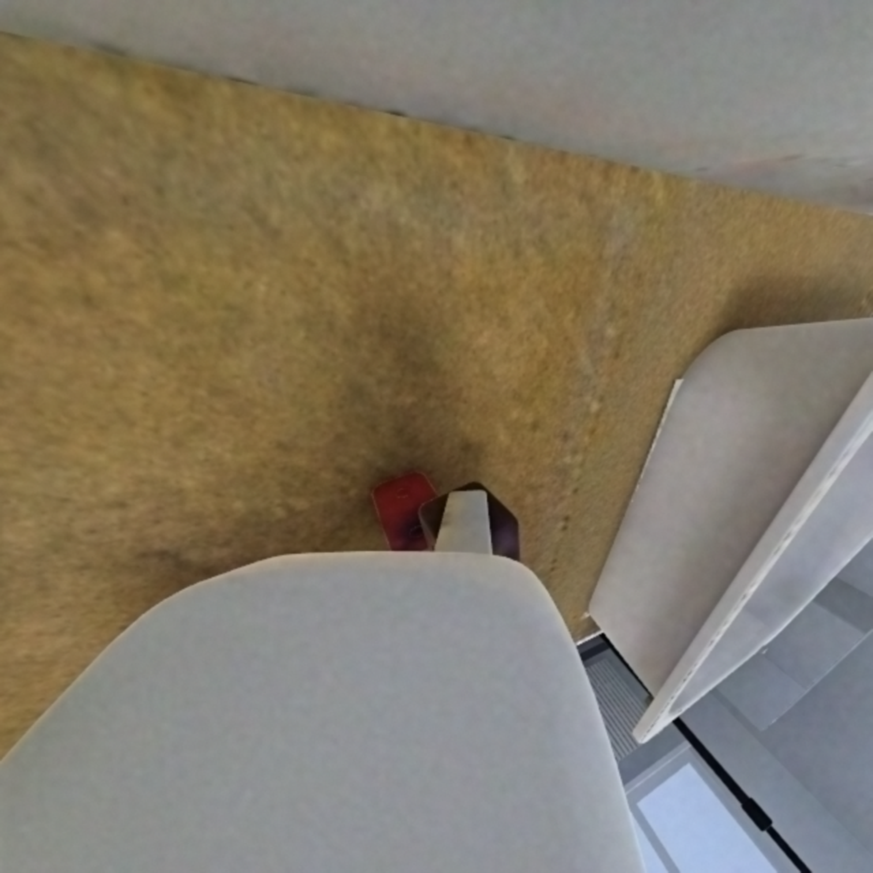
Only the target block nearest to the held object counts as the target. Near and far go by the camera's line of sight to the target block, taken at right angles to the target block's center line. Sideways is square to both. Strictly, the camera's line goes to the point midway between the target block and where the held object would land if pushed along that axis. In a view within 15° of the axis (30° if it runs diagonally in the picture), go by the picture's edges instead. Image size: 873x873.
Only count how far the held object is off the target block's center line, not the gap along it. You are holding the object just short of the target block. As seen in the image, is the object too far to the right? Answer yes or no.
Yes
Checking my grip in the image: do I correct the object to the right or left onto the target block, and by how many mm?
Left, 20.2 mm
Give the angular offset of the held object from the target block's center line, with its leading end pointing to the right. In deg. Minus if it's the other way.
-3
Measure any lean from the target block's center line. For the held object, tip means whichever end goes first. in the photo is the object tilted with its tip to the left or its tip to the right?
left
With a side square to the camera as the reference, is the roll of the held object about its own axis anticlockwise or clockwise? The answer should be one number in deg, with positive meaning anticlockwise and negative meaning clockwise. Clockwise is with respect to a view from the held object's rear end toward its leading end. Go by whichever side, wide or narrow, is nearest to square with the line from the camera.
-19
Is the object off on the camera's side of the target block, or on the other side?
the camera's side
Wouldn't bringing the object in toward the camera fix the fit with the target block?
No
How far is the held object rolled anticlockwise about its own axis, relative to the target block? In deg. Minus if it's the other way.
1
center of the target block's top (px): (418, 532)
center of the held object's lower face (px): (451, 515)
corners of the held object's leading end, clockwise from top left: (415, 504), (476, 477), (482, 523), (428, 551)
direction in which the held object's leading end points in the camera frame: [-0.42, -0.40, 0.82]
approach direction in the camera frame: [-0.37, -0.42, 0.83]
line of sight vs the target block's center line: 47°
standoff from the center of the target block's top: 3.4 mm
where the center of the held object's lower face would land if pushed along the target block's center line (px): (449, 511)
